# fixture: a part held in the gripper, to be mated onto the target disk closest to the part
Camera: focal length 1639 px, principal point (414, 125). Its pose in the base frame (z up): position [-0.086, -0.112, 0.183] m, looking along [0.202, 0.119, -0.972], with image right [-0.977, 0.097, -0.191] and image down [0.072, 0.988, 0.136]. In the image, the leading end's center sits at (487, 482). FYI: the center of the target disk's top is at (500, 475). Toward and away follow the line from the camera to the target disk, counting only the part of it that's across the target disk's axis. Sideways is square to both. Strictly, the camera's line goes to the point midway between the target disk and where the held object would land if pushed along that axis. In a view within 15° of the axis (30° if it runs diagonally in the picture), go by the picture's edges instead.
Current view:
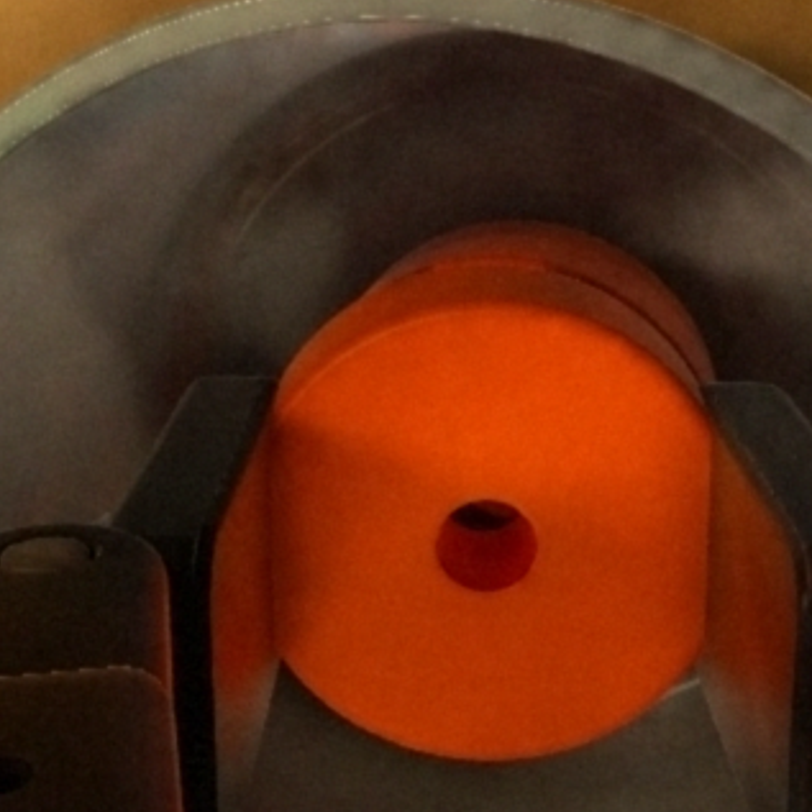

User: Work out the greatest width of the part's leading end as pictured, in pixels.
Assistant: 466

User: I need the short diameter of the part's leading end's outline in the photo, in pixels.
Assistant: 429

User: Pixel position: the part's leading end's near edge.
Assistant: (574, 275)

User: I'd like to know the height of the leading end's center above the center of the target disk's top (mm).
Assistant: 6.3

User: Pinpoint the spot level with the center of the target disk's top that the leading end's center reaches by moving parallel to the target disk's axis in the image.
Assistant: (498, 456)

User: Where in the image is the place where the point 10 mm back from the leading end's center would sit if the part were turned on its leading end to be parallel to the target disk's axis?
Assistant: (466, 530)

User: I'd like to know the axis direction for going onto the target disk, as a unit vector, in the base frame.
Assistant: [0.00, 0.00, -1.00]

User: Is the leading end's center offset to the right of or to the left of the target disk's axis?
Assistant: left

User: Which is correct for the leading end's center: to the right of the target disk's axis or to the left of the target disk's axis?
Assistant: left

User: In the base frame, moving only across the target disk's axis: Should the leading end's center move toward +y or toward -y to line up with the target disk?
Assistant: +y

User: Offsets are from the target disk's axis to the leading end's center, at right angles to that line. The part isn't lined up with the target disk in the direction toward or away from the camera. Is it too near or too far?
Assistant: Too near

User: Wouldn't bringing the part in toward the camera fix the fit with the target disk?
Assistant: No

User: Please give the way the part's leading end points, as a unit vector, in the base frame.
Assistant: [0.16, -0.10, -0.98]

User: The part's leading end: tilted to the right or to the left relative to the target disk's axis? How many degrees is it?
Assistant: 11.1 degrees left
